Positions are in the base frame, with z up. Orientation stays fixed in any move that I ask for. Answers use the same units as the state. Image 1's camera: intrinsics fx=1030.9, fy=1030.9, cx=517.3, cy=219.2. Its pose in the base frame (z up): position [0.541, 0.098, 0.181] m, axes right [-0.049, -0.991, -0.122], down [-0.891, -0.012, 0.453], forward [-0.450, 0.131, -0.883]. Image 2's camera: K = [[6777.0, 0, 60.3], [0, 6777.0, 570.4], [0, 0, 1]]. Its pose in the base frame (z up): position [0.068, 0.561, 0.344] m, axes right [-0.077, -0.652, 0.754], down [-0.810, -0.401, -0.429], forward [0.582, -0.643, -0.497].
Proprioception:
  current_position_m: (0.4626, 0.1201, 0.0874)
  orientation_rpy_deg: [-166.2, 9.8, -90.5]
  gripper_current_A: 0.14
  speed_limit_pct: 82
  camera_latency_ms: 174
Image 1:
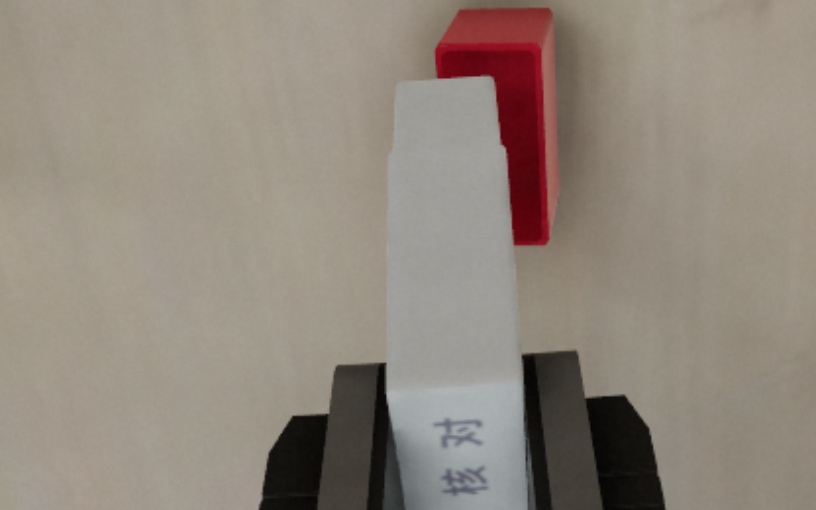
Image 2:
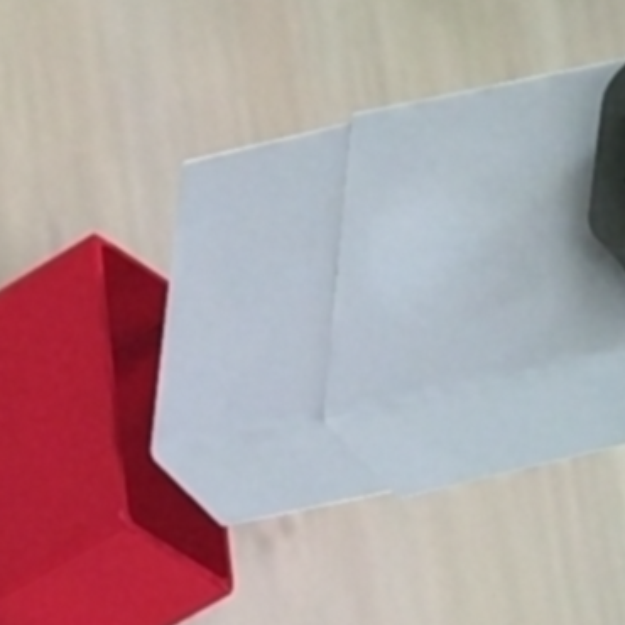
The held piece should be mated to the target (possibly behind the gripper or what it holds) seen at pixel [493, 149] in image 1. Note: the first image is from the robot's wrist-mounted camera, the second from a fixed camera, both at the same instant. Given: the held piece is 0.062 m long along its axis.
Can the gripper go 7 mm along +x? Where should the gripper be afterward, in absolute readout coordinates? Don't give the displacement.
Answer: (0.4696, 0.1201, 0.0874)
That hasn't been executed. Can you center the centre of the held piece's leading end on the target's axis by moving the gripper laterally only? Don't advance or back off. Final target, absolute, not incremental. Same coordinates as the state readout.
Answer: (0.4622, 0.1149, 0.0874)
